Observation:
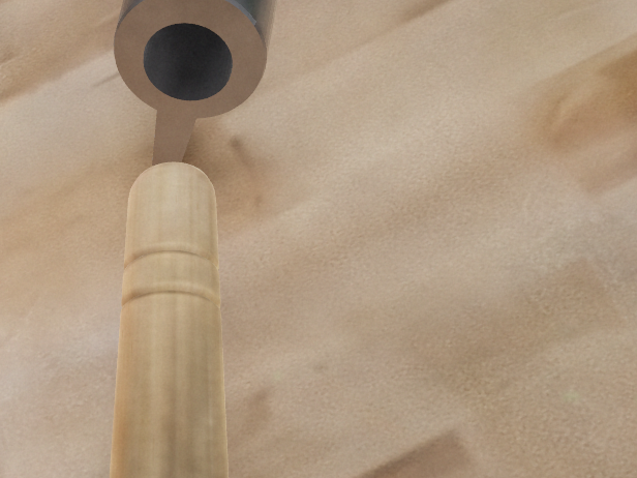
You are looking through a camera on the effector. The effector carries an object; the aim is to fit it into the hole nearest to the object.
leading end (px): [171, 184]
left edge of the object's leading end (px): [134, 181]

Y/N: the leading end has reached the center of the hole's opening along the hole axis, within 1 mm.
no
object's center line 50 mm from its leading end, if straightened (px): [116, 445]
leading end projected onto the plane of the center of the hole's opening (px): [194, 75]

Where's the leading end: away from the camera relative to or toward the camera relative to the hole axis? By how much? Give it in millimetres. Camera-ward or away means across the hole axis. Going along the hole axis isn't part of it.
away, 1.8 mm

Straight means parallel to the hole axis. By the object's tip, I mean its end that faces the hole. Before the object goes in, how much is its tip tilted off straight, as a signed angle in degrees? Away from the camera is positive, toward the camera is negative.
+14°

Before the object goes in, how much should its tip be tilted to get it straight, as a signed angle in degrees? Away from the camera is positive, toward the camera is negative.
-14°

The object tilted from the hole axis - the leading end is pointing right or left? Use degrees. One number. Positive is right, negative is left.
-9

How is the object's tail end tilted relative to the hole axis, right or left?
right
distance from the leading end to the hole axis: 2.7 mm
